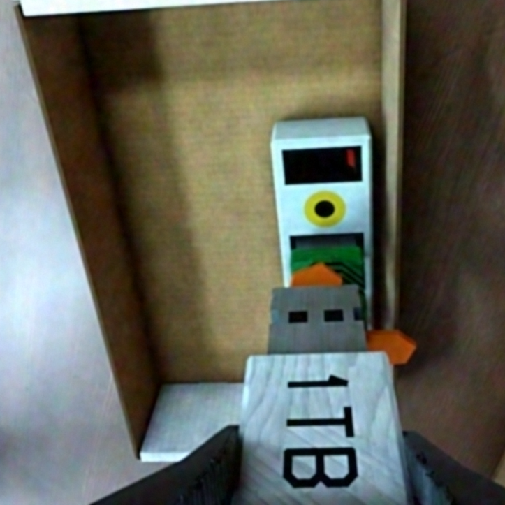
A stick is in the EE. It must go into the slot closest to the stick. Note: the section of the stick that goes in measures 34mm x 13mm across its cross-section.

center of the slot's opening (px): (322, 165)
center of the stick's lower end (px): (315, 296)
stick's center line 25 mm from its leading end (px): (317, 344)
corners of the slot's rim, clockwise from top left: (285, 152), (358, 148), (358, 178), (287, 182)
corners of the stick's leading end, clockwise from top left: (272, 286), (357, 282), (358, 307), (275, 310)
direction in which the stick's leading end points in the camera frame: [0.04, -0.43, 0.90]
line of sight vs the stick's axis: 41 deg
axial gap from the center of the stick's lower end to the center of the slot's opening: 92.0 mm
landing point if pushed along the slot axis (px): (313, 186)

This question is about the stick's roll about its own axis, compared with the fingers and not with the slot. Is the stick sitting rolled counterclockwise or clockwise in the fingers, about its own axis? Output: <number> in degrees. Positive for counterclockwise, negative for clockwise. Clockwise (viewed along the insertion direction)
+1

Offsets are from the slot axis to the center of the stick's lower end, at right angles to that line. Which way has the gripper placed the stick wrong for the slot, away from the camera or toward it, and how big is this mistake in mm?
Away from the camera, 12.4 mm.

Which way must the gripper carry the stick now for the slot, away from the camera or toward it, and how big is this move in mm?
Toward the camera, 12.4 mm.
